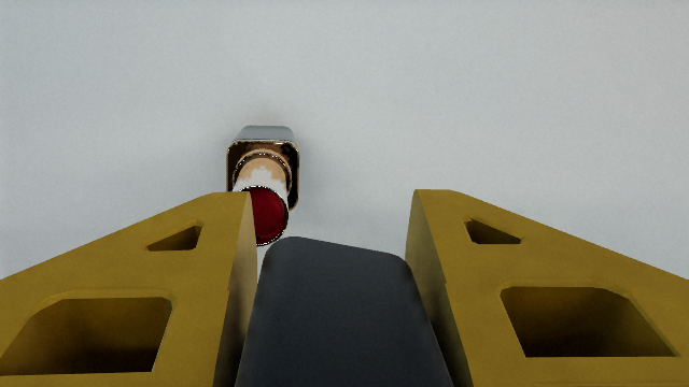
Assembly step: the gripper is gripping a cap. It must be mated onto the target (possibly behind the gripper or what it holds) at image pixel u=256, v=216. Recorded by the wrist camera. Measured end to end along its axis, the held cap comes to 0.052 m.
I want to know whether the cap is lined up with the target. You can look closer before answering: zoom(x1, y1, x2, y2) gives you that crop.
zoom(60, 37, 410, 387)
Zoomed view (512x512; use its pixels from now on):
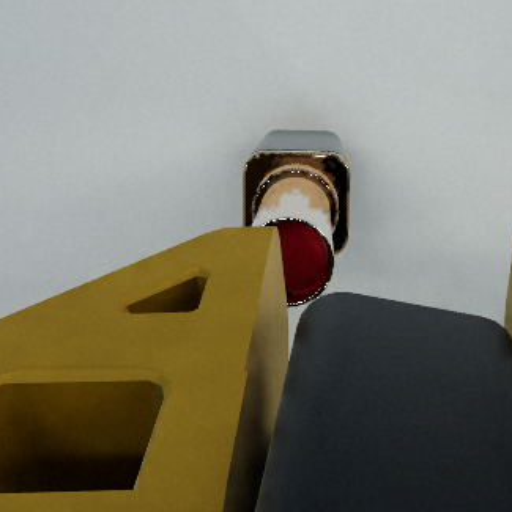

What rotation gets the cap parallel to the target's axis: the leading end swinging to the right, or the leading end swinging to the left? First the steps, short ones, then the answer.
Leading end at [394, 405]
10 mm back along its center line: [397, 484]
If it were straight, that would be at [408, 468]
The difference has a component of 11.0 px to the left
At about 17.49 px/mm, that's 11.0 / 17.49 = 0.6 mm
Its back end leans asin(0.6 / 10) = 3° that way, so its leading end points to the right
Answer: Left

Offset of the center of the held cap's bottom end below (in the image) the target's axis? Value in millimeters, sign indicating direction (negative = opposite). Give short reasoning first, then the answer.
Leading end at [394, 405], target at [287, 262]
Gap along the axis ≈ 31.1 mm
Pushed straight on, it lands at [369, 294]
Its miss has a component of 33.7 px toward the bottom of the picture
Scale that way ≈ 9.8 px/mm
Offset = 33.7 / 9.8 = 3.4 mm
Answer: 3.4

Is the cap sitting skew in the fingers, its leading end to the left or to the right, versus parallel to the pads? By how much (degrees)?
0°

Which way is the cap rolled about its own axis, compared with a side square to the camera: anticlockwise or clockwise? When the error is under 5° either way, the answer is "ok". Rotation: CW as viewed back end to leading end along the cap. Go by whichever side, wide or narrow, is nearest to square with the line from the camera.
Clockwise

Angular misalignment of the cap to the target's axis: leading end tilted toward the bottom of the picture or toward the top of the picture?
Up
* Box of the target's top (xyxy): [239, 216, 335, 308]
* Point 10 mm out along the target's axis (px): [283, 286]
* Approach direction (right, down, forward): [-0.10, -0.17, 0.98]
